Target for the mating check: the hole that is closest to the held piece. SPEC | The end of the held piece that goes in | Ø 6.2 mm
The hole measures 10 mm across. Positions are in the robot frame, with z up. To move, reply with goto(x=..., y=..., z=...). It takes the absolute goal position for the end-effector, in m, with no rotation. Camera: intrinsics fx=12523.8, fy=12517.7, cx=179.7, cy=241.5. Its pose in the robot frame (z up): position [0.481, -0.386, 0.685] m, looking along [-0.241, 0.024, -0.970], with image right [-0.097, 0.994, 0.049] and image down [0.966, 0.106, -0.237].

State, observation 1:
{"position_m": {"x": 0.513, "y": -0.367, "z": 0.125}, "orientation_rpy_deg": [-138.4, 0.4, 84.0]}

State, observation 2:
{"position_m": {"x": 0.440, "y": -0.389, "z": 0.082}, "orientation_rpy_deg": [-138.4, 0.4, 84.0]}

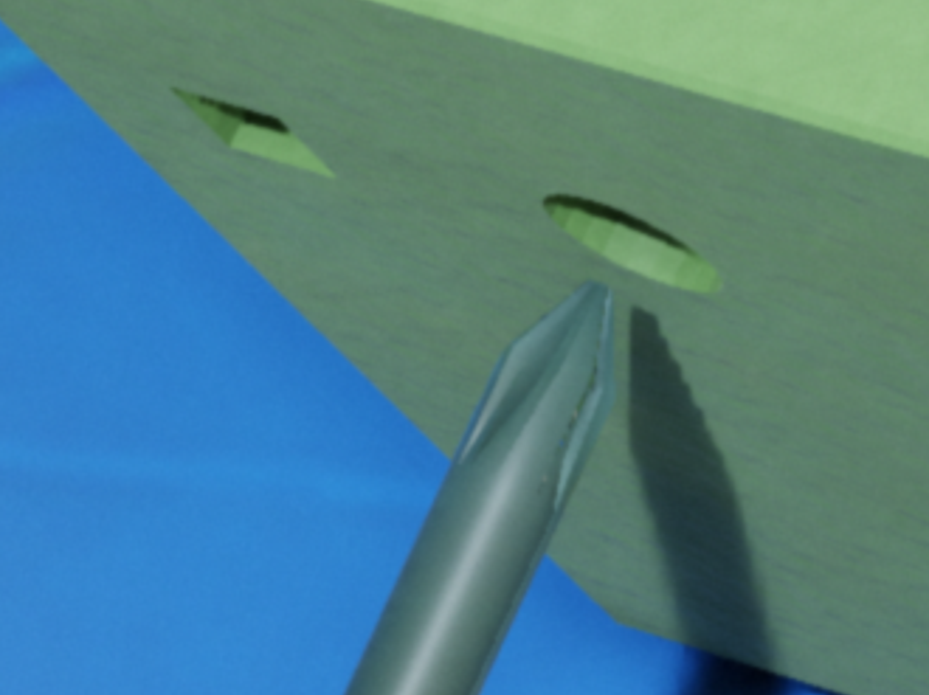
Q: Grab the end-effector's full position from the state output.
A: {"x": 0.440, "y": -0.389, "z": 0.082}
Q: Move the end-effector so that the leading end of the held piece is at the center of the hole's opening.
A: goto(x=0.438, y=-0.388, z=0.082)
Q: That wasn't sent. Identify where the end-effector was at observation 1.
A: {"x": 0.513, "y": -0.367, "z": 0.125}
